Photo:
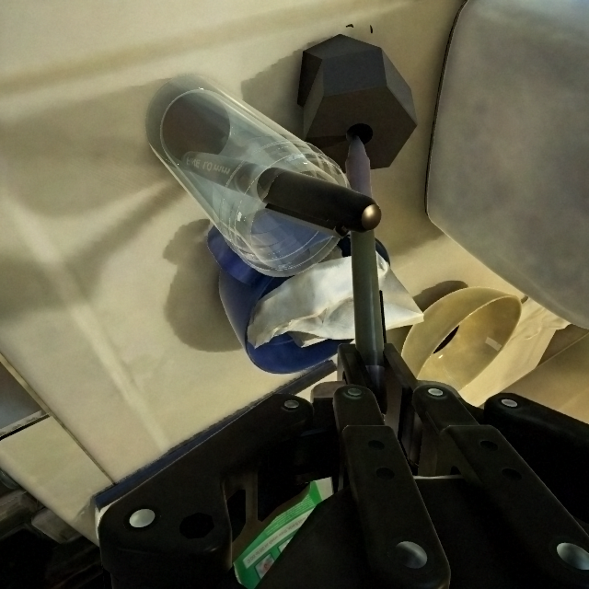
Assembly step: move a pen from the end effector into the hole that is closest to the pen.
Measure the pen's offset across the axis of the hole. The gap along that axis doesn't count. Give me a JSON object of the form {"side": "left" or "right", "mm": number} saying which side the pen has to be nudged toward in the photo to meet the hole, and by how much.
{"side": "right", "mm": 2}
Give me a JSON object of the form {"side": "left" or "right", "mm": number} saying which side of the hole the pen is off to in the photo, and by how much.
{"side": "left", "mm": 2}
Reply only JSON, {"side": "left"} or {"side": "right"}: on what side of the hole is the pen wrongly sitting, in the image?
{"side": "left"}
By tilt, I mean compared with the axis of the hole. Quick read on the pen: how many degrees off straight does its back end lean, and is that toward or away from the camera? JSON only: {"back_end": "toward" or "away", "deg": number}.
{"back_end": "away", "deg": 3}
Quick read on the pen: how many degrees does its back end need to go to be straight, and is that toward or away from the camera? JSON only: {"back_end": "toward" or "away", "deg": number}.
{"back_end": "toward", "deg": 3}
